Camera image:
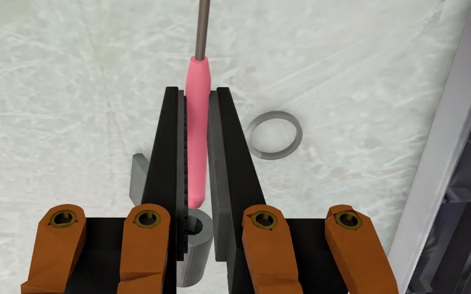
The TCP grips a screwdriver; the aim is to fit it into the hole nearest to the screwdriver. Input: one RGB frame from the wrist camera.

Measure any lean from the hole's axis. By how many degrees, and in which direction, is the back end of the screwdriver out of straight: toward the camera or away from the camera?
5°, toward the camera
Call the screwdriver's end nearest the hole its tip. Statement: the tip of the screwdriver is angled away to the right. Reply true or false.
true
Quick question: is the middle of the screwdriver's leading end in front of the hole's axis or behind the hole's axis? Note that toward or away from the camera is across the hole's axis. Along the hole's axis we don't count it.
in front
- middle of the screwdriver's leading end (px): (193, 203)
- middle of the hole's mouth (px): (189, 224)
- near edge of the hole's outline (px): (187, 234)
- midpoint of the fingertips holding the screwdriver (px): (197, 116)
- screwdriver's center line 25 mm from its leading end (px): (196, 162)
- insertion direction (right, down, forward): [-0.14, 0.78, 0.61]
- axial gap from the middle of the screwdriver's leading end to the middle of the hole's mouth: 1.58 cm
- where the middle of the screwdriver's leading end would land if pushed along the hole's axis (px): (188, 227)
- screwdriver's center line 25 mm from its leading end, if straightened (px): (203, 159)
